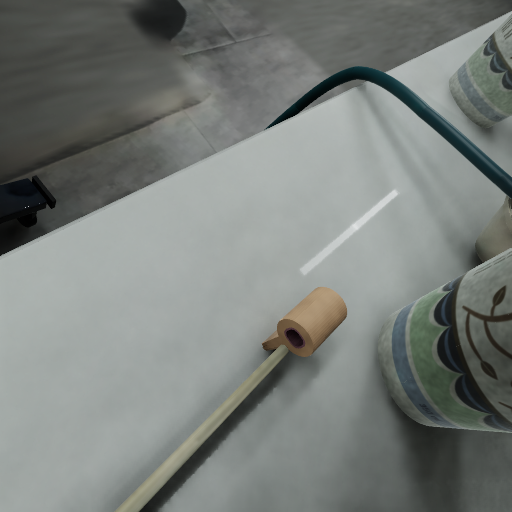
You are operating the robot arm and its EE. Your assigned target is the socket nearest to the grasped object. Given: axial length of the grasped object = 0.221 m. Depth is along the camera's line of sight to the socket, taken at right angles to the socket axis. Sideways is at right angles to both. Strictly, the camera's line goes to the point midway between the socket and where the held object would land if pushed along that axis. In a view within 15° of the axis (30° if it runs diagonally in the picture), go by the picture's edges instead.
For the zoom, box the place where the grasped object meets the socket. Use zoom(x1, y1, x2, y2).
zoom(230, 290, 330, 390)
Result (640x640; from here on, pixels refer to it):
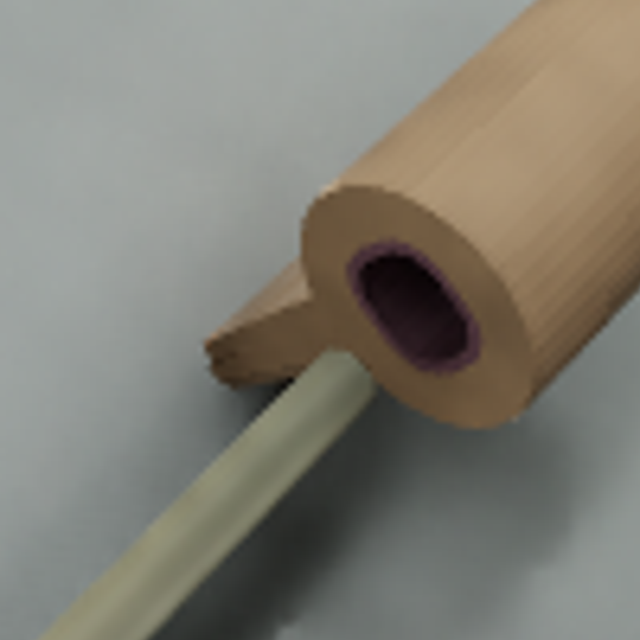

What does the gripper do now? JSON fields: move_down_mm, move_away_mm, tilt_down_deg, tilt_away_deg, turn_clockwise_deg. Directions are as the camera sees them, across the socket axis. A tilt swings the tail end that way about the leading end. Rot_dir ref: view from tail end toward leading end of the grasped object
{"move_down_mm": -0.2, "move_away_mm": -7.1, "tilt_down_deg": -1, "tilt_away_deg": -4, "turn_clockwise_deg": 0}
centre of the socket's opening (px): (413, 307)
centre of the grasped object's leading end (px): (355, 369)
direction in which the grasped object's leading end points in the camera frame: [0.65, -0.51, 0.57]
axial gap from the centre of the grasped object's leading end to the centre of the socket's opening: 1.3 mm
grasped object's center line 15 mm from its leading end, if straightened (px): (196, 524)
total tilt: 4 degrees
